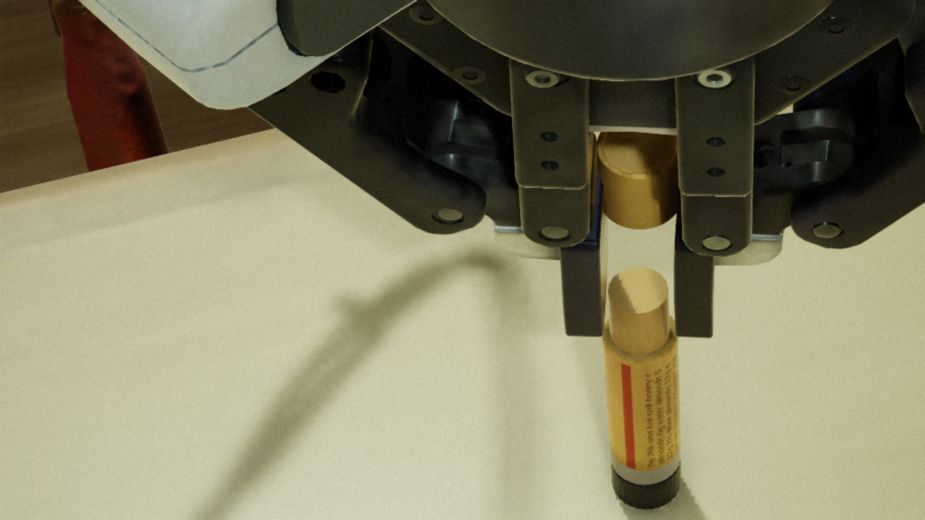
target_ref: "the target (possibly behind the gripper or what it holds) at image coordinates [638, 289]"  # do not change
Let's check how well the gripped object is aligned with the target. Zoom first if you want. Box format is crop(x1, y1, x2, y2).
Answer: crop(500, 130, 770, 400)
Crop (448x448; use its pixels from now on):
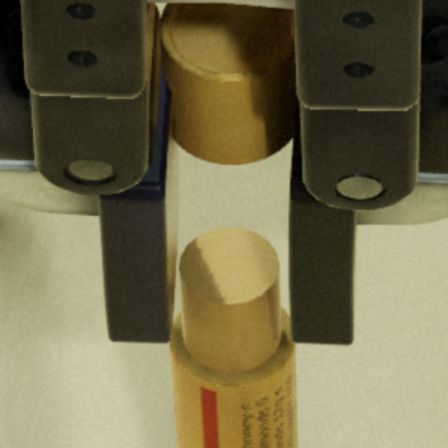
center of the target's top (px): (229, 265)
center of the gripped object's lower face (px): (232, 111)
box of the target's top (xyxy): [179, 227, 278, 304]
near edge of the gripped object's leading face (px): (235, 167)
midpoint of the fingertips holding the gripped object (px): (233, 265)
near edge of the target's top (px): (230, 304)
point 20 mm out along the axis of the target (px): (223, 152)
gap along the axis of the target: 28.7 mm
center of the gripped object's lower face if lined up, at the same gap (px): (221, 100)
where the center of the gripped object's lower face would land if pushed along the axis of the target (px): (239, 276)

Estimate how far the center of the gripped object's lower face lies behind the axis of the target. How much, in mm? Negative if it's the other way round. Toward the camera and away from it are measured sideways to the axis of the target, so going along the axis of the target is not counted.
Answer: -1.8

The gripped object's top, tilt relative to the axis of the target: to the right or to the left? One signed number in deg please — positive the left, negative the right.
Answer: -1

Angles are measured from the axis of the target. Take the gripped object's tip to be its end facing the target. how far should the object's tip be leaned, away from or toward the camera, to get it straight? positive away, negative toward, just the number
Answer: -4°

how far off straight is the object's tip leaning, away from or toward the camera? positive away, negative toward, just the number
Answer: +4°
